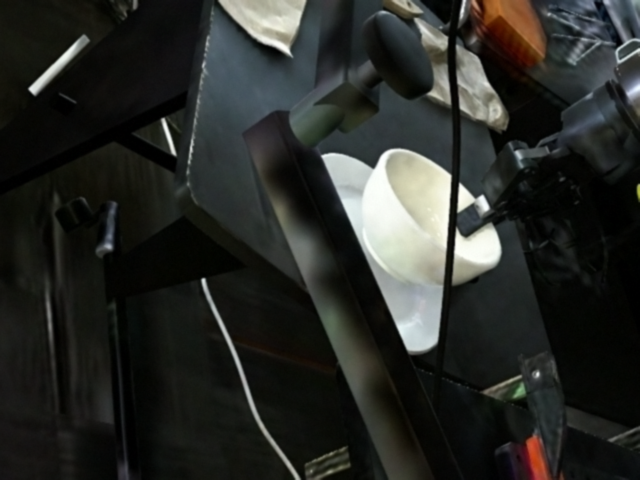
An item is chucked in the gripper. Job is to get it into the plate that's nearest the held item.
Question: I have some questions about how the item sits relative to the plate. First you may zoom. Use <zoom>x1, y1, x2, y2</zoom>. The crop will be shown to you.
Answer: <zoom>210, 70, 590, 450</zoom>
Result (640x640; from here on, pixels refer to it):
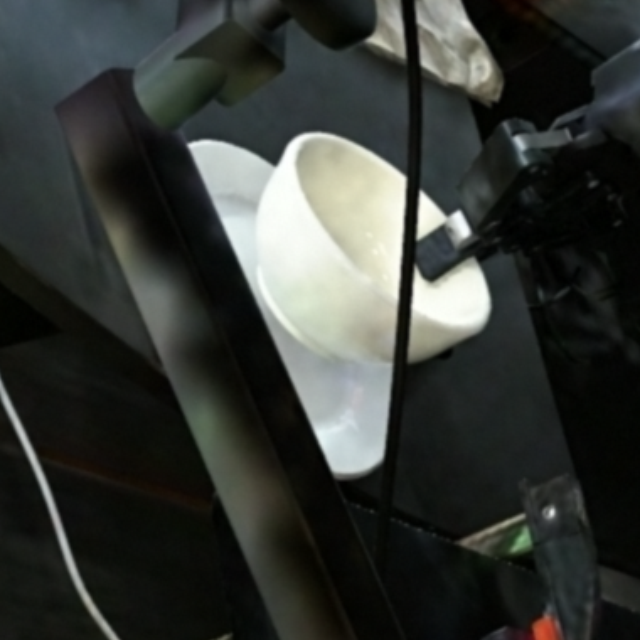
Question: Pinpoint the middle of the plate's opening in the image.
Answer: [285, 303]
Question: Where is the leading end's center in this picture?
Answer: [311, 310]
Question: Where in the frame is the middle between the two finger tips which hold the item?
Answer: [424, 268]
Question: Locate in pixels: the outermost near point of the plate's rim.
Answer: [204, 349]
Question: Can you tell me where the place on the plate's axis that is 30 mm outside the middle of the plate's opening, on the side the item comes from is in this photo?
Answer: [330, 277]
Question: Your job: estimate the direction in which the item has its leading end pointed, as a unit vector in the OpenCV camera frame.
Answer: [-0.60, 0.64, 0.47]
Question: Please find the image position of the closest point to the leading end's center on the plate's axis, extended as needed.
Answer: [300, 295]
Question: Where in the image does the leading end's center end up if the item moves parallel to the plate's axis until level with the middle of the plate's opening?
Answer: [296, 318]
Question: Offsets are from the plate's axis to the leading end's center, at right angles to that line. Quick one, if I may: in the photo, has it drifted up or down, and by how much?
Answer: Down, 9.3 mm
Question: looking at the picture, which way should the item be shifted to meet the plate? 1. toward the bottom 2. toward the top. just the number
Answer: 2
